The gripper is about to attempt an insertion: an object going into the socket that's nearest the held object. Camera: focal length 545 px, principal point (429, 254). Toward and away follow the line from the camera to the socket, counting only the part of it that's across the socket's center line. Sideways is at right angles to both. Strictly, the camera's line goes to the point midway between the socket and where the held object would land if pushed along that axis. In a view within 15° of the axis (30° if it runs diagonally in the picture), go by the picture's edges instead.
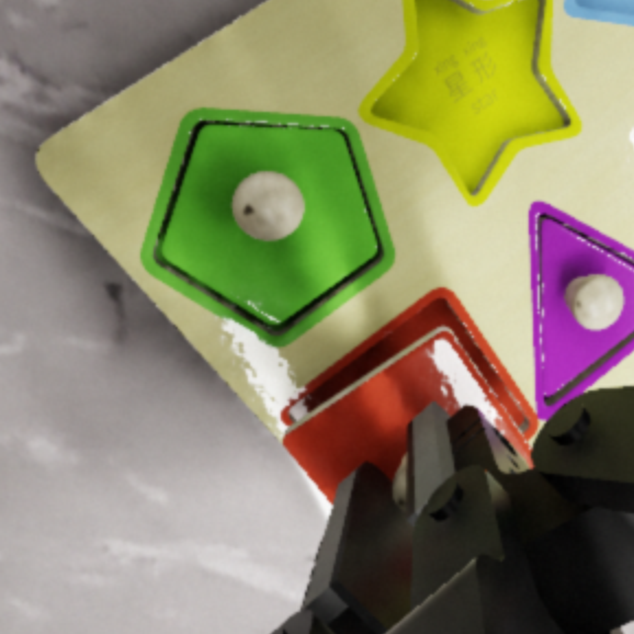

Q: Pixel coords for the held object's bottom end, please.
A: (417, 449)
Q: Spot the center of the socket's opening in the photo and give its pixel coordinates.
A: (417, 420)
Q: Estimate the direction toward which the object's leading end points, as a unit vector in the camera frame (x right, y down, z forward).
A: [-0.11, -0.19, 0.98]
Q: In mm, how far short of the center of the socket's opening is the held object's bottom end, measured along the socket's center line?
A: 11 mm
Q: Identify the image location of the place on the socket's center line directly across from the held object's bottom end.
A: (431, 443)
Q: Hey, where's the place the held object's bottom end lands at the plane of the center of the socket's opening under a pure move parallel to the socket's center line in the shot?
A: (404, 425)
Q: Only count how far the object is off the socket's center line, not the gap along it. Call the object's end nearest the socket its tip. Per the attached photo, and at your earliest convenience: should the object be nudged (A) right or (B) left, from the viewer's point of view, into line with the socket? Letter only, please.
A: A
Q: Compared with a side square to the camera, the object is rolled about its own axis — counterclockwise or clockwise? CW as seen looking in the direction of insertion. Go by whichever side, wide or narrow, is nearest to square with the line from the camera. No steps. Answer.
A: Counterclockwise
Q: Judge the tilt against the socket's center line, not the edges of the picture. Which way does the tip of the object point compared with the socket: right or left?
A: Right
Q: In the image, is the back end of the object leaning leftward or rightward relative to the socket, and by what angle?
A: Leftward, 9.6°
